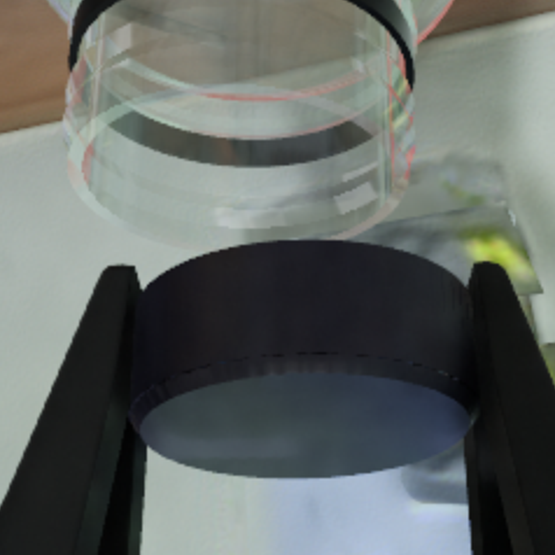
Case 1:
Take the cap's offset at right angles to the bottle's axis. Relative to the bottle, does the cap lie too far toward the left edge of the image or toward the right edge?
It lies too far toward the right edge.
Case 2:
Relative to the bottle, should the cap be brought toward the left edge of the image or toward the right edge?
It should be brought toward the left edge.
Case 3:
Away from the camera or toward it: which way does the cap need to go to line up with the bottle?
toward
